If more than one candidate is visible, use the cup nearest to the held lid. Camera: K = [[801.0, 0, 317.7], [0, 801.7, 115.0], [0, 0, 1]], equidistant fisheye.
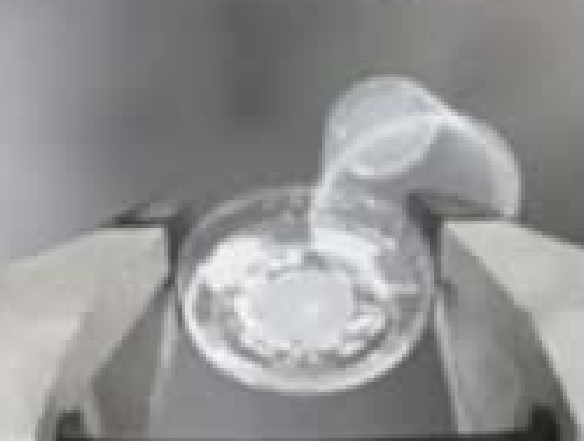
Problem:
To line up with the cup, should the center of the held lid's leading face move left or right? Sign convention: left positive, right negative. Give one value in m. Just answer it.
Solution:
-0.025
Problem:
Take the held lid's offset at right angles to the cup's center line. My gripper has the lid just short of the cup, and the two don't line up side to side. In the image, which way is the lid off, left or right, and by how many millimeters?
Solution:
Left, 25 mm
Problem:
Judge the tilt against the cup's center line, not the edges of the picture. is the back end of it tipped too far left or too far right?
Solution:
left
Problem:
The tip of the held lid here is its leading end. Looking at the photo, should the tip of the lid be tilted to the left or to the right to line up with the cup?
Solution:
To the left.
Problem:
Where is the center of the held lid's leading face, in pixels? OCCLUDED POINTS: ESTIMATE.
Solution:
x=305, y=287
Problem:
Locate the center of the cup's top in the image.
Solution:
x=418, y=211
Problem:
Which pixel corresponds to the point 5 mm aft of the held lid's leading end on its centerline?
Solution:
x=305, y=306
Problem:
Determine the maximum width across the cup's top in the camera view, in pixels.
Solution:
217
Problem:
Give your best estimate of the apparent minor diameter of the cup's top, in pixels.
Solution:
173
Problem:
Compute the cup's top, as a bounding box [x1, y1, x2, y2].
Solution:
[309, 113, 521, 296]
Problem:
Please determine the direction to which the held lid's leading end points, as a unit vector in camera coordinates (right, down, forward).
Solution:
[-0.02, -0.51, 0.86]
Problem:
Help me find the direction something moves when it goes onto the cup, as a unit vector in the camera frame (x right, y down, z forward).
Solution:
[-0.13, -0.46, 0.88]
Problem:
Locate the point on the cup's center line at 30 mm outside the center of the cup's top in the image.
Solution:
x=460, y=309
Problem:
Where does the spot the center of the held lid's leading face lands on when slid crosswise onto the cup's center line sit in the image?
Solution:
x=438, y=257
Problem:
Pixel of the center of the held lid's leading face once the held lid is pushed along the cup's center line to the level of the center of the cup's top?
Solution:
x=296, y=239
